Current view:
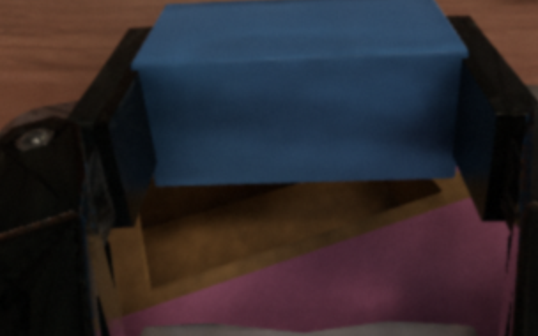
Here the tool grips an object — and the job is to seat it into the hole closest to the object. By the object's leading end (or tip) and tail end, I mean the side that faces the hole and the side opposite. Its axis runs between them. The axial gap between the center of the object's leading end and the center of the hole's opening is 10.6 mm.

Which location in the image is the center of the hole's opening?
(280, 183)
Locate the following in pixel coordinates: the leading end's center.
(302, 139)
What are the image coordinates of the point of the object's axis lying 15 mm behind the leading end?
(299, 81)
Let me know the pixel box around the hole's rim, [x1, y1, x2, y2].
[129, 112, 443, 290]
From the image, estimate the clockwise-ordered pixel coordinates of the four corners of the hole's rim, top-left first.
(129, 176), (368, 112), (443, 191), (147, 290)
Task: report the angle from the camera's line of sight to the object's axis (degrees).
53
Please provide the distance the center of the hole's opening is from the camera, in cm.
12.3 cm
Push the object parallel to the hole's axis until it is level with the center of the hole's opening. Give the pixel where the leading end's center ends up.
(303, 176)
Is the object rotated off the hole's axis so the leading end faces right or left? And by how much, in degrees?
0°
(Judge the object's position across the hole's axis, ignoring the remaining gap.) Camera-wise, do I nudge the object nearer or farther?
nearer
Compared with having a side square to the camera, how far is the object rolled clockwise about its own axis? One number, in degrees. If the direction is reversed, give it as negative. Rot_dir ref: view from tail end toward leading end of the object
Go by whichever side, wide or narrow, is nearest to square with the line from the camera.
1
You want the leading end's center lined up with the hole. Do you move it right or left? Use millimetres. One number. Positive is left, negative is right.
5.4
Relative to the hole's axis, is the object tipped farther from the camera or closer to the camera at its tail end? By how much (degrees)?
0°
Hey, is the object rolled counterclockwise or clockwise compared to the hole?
Clockwise
